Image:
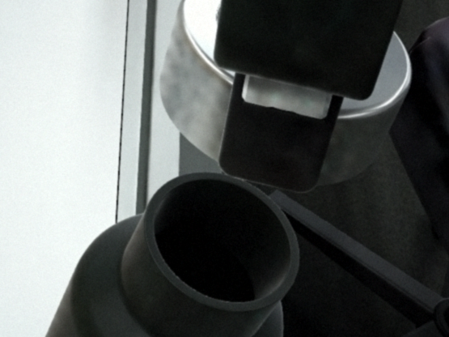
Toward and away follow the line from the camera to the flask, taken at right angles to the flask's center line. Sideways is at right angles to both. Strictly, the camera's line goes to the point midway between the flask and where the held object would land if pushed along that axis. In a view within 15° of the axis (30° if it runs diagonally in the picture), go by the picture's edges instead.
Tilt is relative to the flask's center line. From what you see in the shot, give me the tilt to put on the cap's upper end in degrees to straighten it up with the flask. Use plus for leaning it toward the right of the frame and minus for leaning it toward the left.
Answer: 8.5°

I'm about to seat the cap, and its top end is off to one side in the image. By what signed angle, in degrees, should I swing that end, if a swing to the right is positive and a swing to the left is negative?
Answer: 8.5°

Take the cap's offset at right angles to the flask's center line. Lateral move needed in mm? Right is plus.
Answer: 7.4 mm

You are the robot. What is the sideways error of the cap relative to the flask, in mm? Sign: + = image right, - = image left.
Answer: -7.4 mm

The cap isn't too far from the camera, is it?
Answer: No, it isn't.

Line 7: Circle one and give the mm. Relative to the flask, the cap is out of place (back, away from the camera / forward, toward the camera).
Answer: Forward, toward the camera, 4.6 mm

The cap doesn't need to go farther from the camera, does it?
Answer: Yes, it does.

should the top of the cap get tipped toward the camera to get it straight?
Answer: yes

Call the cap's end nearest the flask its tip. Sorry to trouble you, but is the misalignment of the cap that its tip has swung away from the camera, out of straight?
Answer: No

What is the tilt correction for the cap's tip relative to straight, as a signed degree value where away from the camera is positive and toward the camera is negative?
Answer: +6.2°
